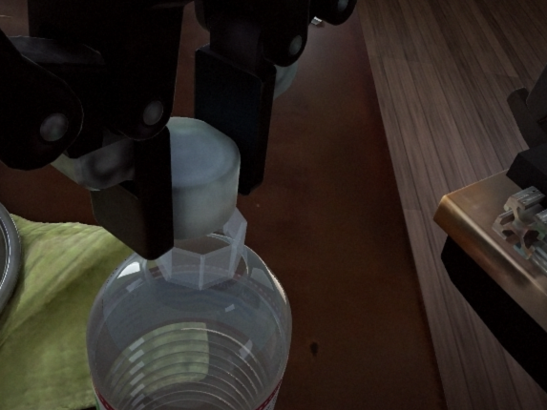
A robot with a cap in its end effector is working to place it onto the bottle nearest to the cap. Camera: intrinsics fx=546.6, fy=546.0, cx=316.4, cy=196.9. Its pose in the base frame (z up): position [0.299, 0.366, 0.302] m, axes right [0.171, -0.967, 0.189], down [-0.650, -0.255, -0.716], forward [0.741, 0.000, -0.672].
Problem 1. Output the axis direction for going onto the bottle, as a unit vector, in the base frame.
[0.00, 0.00, -1.00]
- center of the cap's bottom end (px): (179, 198)
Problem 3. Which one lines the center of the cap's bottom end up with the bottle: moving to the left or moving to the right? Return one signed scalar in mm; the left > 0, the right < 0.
-5.6
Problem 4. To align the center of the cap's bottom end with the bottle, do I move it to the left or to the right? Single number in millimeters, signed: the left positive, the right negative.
-5.6
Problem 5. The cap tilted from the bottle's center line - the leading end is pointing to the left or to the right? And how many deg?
0°
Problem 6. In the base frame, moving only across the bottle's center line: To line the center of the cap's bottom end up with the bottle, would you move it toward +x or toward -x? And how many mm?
-x, 4.2 mm
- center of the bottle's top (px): (200, 223)
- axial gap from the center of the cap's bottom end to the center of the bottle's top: 2.8 mm
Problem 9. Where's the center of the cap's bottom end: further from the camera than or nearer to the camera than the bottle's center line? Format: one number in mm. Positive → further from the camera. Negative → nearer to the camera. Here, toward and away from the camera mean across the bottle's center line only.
6.2
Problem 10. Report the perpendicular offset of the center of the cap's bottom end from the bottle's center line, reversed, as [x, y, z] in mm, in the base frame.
[-4.2, -7.2, 0.0]
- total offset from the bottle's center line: 8.4 mm
